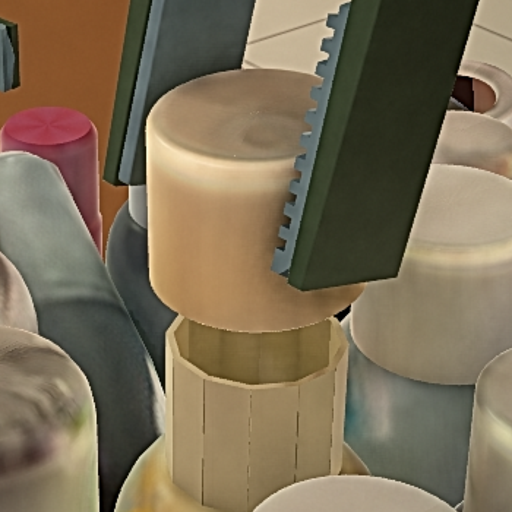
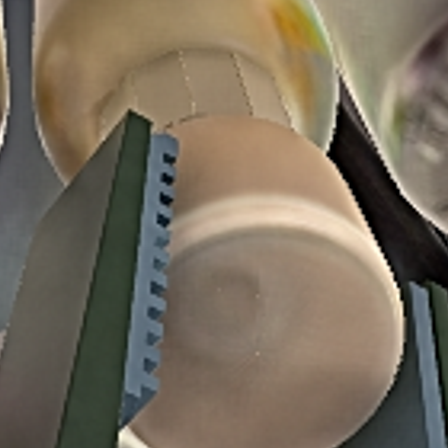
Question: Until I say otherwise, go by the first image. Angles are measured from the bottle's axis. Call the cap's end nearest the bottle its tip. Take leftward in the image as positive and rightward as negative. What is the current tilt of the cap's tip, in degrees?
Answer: -3°
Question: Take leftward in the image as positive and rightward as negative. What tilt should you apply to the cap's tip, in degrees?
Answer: 3°
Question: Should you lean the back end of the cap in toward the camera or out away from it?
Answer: away
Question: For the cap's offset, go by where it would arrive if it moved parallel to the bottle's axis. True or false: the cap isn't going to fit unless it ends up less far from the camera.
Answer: False
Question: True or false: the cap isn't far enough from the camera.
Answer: True
